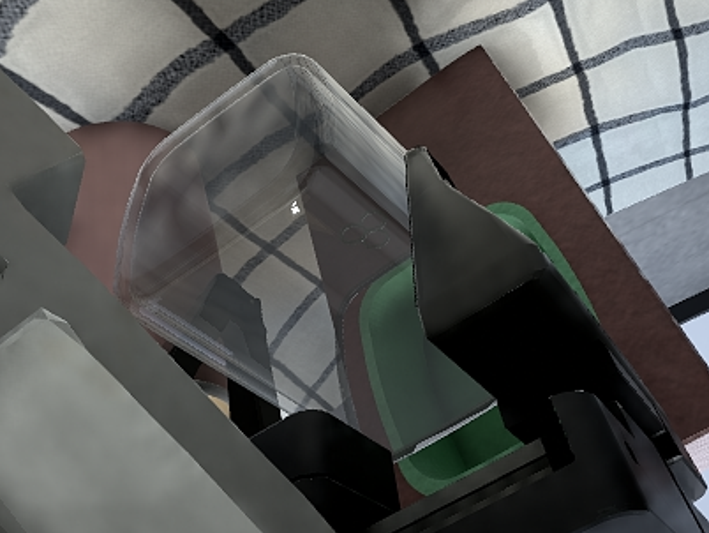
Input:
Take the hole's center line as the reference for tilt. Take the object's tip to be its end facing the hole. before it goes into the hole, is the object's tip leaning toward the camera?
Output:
yes

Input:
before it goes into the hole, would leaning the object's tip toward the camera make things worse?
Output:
yes

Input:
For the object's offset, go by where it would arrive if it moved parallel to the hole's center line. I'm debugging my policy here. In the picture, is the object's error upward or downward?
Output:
Downward

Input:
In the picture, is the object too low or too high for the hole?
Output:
It's too low in the picture.

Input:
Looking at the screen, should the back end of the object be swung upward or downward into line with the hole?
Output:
downward

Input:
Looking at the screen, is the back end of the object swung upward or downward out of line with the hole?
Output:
upward

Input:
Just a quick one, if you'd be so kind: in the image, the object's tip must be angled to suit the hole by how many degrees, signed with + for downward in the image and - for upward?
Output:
-8°

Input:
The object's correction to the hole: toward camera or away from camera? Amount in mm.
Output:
Toward camera, 8.9 mm.

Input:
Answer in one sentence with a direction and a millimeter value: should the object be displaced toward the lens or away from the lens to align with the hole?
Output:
It should be displaced 8.9 mm toward the lens.
